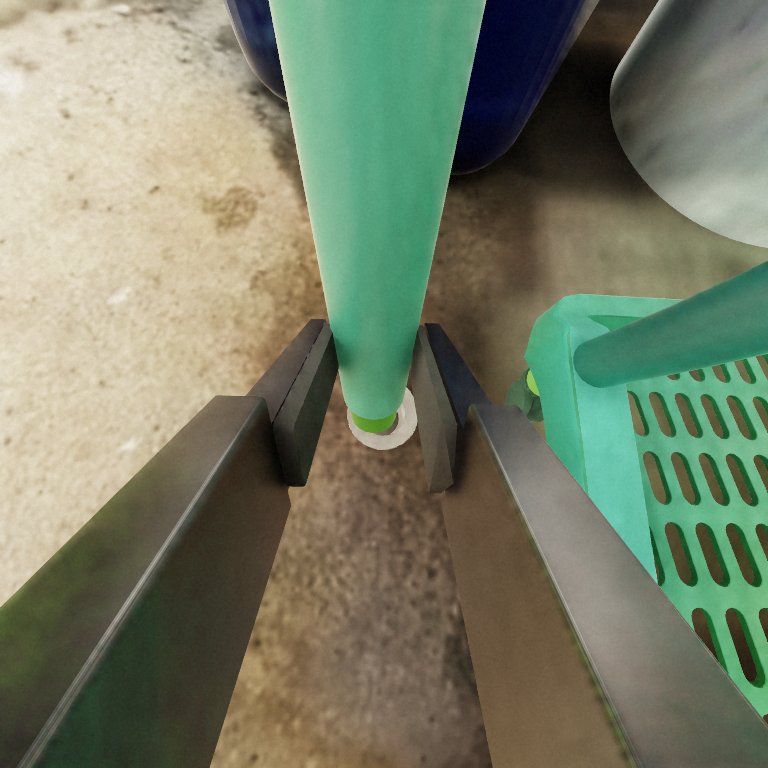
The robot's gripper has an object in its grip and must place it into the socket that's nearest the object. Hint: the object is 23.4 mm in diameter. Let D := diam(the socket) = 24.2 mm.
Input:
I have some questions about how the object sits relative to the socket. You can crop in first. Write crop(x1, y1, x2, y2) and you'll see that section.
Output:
crop(230, 250, 490, 510)
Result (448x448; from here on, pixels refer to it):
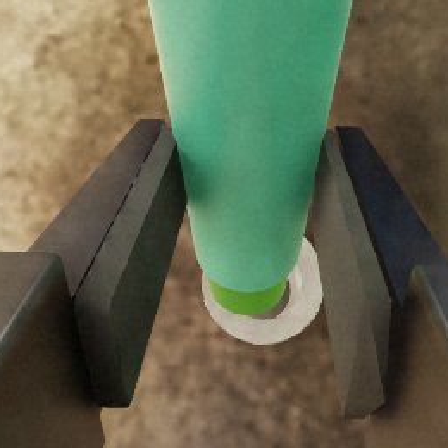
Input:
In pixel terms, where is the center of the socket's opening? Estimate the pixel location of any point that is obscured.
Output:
(263, 281)
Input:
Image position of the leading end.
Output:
(247, 280)
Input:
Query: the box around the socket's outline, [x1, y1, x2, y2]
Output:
[225, 243, 301, 320]
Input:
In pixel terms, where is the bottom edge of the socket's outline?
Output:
(263, 320)
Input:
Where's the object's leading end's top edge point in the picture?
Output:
(248, 246)
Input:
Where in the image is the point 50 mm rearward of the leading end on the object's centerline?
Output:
(248, 149)
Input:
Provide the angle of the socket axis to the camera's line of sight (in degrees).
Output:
6°
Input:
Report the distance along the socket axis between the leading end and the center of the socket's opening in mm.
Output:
Hard to tell from nearly end-on: probably 26 to 42 mm. A look from the side would settle it.
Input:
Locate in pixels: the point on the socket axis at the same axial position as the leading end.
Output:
(267, 270)
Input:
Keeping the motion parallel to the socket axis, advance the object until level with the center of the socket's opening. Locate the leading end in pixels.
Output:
(247, 288)
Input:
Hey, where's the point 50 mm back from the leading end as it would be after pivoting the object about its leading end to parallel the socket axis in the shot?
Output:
(247, 248)
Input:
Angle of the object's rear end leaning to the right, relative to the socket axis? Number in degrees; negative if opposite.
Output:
0
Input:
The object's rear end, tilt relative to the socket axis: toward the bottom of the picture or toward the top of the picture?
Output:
Up
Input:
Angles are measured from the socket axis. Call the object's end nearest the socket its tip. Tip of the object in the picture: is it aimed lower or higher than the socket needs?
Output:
lower
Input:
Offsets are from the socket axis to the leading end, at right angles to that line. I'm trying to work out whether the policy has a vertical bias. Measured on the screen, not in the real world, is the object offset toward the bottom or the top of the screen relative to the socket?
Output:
Bottom
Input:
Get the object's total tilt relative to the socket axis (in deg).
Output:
20°
